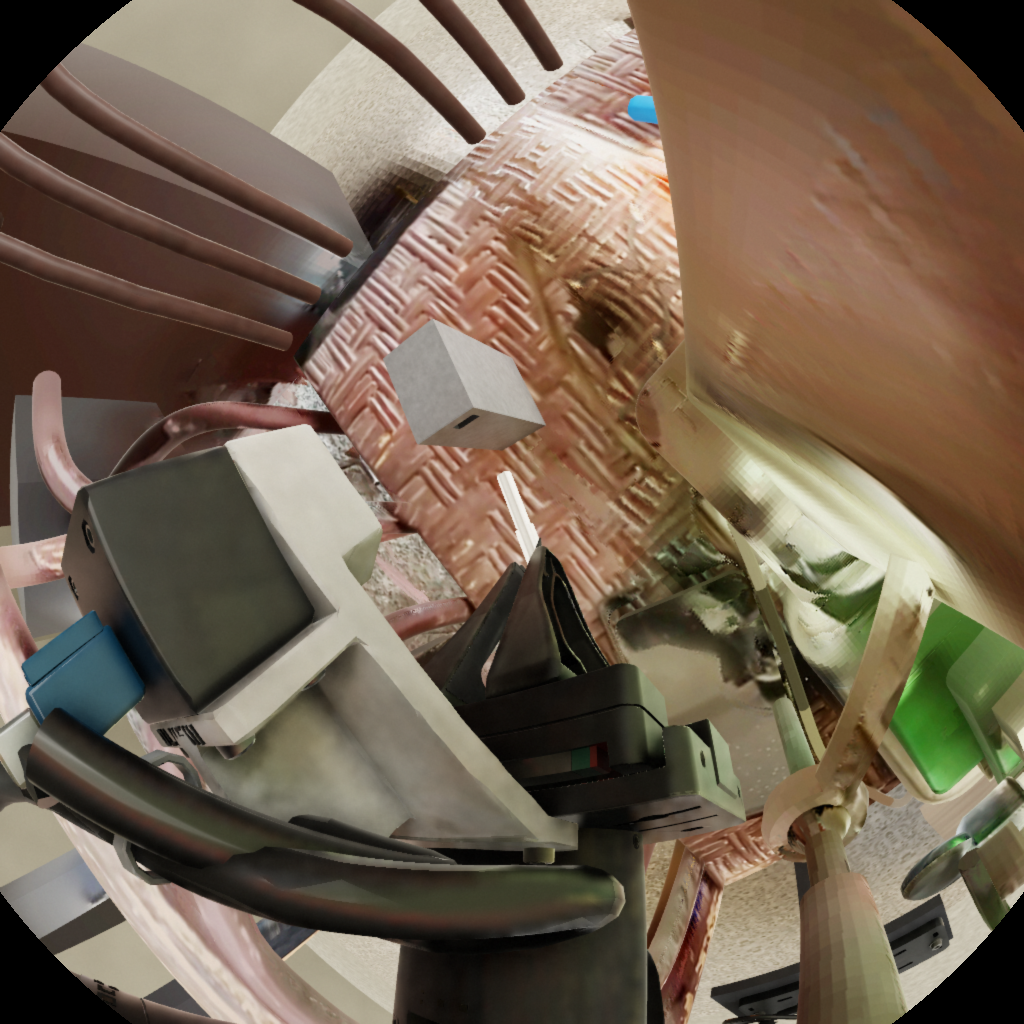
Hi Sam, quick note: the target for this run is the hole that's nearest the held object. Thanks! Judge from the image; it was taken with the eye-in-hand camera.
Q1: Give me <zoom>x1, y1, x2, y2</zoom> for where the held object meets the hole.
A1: <zoom>390, 380, 550, 540</zoom>
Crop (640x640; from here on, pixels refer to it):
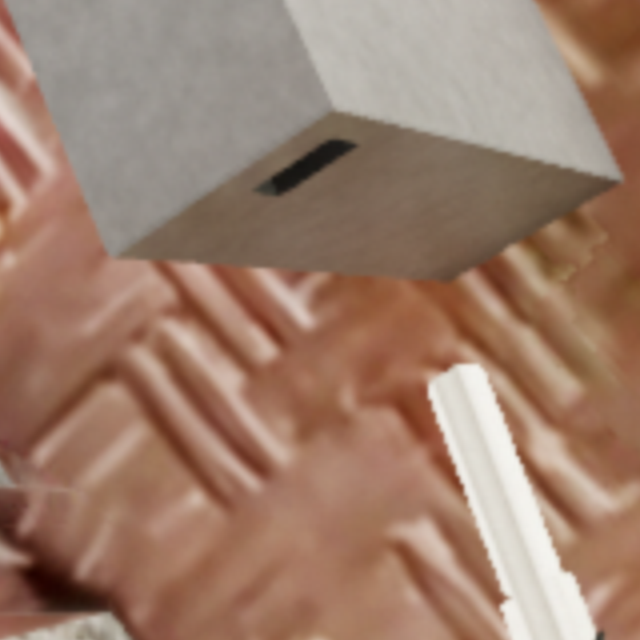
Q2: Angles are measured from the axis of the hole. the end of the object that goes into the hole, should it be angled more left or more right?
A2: left
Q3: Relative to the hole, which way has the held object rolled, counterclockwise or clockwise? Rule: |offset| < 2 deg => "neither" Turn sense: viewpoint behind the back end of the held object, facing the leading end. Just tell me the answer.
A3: counterclockwise
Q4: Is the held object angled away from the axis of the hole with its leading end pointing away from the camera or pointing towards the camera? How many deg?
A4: 8 deg away
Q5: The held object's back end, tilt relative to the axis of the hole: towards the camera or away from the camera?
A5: towards
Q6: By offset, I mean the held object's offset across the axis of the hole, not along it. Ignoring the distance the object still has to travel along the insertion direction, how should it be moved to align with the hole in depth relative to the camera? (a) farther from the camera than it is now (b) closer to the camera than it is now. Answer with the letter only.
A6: b
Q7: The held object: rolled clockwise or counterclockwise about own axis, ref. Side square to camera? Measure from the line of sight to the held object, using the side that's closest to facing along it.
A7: counterclockwise
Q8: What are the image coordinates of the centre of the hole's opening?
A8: (304, 168)
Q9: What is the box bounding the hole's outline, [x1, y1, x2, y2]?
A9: [248, 137, 361, 196]
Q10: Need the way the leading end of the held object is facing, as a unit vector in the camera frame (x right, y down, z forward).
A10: [-0.35, -0.91, 0.23]
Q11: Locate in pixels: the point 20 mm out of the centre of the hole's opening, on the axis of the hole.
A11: (382, 339)
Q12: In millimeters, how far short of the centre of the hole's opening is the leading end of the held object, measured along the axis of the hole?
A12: 25.3 mm
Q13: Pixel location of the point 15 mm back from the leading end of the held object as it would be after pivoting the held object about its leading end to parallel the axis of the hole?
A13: (513, 506)
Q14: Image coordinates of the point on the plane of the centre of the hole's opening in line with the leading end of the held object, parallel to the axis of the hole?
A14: (354, 159)
